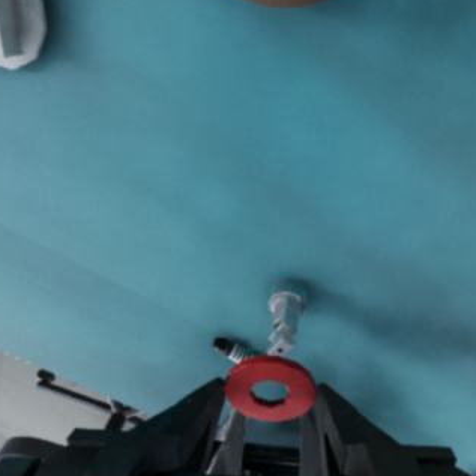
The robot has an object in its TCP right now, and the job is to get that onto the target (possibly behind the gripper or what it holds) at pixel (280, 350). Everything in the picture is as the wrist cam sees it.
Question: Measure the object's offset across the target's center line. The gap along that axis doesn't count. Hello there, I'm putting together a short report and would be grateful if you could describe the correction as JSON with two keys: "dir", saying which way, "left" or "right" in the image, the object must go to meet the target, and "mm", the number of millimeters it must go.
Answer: {"dir": "right", "mm": 2}
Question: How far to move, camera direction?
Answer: 2 mm toward the camera.
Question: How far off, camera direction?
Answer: 2 mm too far from the camera.
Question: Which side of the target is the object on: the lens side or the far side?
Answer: the far side
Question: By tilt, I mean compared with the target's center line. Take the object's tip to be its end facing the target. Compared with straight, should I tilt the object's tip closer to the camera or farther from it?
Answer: Farther from the camera.
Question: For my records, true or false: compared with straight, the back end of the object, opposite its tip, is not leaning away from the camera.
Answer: False
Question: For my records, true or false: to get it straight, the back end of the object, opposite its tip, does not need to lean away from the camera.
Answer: True
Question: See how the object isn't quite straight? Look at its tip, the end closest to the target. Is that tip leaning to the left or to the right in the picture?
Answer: Left
